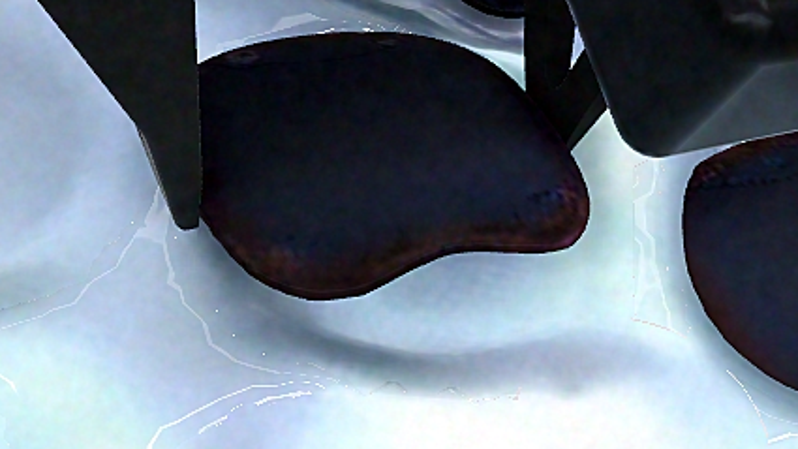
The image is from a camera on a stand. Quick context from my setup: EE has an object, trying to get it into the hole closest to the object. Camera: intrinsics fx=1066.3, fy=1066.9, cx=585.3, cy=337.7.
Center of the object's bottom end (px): (382, 157)
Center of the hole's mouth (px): (402, 187)
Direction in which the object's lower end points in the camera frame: [-0.21, 0.68, 0.70]
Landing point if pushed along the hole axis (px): (381, 193)
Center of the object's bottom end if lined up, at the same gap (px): (405, 150)
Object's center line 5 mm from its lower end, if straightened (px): (383, 140)
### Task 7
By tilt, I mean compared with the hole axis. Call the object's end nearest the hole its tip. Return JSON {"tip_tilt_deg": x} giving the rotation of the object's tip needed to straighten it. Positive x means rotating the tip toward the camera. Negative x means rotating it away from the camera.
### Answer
{"tip_tilt_deg": -11}
